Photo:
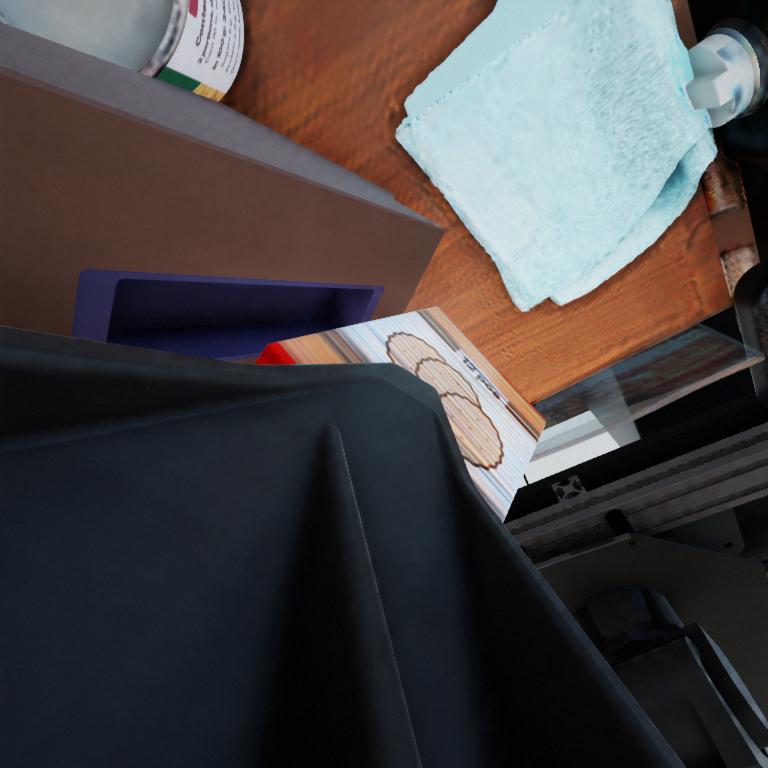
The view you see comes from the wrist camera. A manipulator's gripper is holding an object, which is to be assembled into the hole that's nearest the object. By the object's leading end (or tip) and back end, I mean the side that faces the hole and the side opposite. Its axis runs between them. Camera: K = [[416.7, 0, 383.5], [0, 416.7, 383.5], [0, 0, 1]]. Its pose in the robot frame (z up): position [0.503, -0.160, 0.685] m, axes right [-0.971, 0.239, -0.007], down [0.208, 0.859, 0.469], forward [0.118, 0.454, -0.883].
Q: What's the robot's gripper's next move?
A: Tilt the object's back end 11° toward the top of the picture and 11° toward the viewer, pivoting on its leading end. Move the object 0.89 cm toward the bottom of the picture and 0.45 cm toward the viewer. Then guide it straight in.
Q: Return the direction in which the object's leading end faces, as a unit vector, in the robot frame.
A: [0.50, -0.73, -0.48]
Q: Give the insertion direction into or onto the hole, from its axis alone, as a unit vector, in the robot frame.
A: [0.64, -0.52, -0.57]
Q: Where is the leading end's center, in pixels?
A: [360, 340]
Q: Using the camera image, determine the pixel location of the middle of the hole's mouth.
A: [275, 320]
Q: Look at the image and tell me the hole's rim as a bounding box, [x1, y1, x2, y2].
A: [100, 278, 375, 373]
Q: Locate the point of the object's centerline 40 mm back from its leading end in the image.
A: [472, 467]
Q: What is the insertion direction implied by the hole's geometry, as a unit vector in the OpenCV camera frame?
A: [-0.74, -0.58, 0.34]
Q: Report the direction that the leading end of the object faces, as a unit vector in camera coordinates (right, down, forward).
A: [-0.65, -0.74, 0.15]
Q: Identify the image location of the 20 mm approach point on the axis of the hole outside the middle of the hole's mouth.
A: [331, 365]
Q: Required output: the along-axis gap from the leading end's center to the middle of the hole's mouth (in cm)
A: 1.98 cm
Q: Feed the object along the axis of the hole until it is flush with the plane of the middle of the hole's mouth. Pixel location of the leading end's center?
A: [305, 299]
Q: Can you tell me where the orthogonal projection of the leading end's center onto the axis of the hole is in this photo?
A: [330, 364]
